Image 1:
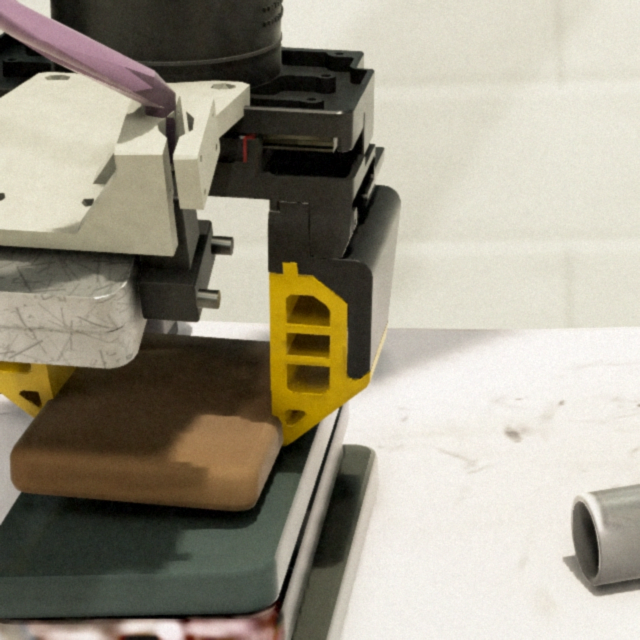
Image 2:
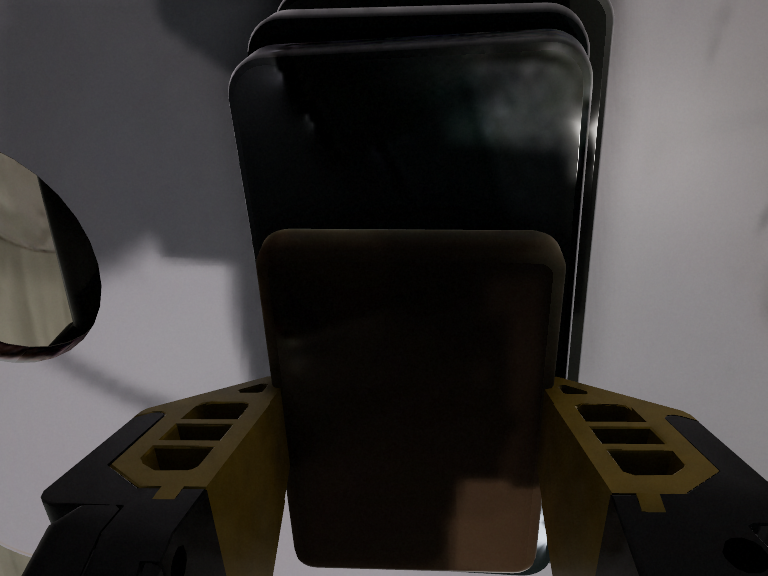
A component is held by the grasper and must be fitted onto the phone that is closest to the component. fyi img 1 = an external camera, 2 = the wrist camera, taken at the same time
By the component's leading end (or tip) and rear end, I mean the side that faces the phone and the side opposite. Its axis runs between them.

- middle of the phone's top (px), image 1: (176, 448)
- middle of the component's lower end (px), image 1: (170, 434)
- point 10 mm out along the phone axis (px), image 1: (173, 414)
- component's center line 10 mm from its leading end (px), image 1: (170, 399)
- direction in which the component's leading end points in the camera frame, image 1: [-0.02, 0.94, 0.33]
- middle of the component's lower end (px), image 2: (412, 402)
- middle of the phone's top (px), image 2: (414, 365)
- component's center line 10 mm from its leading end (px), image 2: (412, 430)
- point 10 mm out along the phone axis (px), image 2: (409, 391)
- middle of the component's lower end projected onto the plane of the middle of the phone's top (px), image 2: (415, 385)
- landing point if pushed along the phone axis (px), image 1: (172, 457)
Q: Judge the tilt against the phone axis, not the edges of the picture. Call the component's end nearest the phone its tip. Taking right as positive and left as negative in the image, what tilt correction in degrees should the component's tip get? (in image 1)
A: 5°
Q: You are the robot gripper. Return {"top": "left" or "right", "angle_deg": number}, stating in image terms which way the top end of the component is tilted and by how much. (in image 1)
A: {"top": "right", "angle_deg": 5}
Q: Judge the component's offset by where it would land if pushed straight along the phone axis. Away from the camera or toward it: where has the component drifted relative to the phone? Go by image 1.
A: Toward it
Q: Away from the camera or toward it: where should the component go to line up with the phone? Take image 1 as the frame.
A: Away from it
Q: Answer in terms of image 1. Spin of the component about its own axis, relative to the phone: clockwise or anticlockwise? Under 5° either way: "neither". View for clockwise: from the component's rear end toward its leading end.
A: neither
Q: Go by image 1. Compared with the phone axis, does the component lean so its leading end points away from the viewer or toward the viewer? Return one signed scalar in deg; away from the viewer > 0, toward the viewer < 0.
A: +1
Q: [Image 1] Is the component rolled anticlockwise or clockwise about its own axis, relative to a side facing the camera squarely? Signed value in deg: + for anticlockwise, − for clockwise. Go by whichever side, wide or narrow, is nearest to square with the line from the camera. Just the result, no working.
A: -12
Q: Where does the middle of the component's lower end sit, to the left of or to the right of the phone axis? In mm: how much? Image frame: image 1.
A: left, 1.4 mm
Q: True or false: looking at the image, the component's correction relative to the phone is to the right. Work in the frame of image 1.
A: True
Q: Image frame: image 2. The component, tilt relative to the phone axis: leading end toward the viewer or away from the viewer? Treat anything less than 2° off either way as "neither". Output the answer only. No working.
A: neither
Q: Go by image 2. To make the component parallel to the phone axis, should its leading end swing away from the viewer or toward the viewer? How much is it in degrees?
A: toward, 1°
